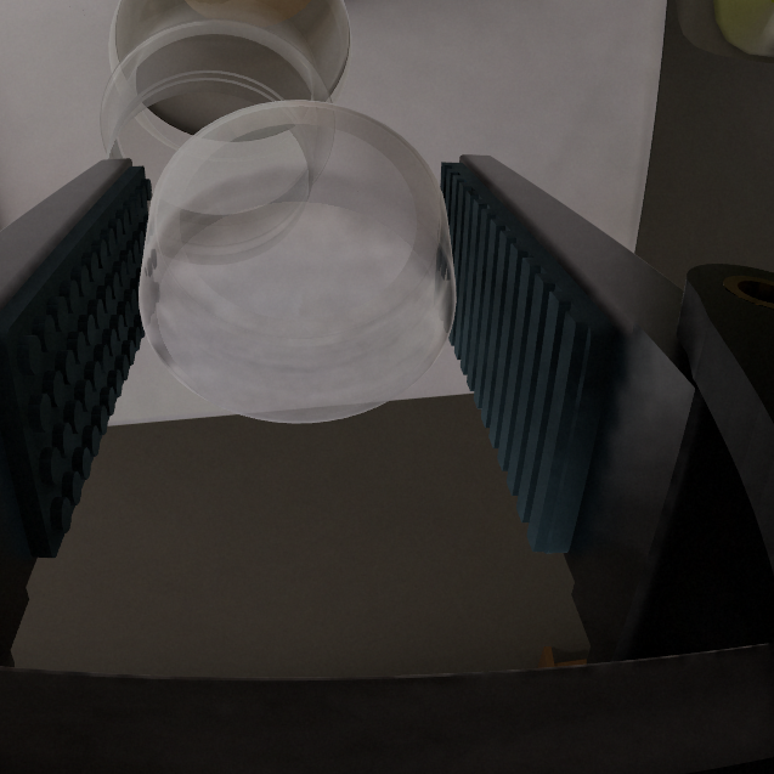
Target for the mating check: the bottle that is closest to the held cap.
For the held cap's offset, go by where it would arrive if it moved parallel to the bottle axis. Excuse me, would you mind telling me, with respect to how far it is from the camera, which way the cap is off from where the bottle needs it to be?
Too near the camera
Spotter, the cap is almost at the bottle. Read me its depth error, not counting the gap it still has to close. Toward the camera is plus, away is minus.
+1.3 mm
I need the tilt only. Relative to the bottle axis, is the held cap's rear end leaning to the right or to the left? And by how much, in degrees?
Left, 1°
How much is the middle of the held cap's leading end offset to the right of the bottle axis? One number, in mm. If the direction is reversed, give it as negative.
14.0
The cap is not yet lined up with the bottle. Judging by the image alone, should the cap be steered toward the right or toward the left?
Toward the left
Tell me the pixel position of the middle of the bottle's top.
(208,174)
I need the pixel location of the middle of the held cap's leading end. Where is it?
(298,230)
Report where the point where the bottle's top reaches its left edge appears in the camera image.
(104,170)
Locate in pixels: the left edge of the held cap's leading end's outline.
(150,219)
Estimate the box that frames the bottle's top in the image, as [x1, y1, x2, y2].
[106, 81, 311, 256]
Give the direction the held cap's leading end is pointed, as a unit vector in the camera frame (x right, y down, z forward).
[0.03, -0.74, 0.67]
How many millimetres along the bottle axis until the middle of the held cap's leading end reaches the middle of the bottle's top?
16.2 mm
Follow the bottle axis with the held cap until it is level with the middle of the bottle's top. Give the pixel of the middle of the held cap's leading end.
(296,173)
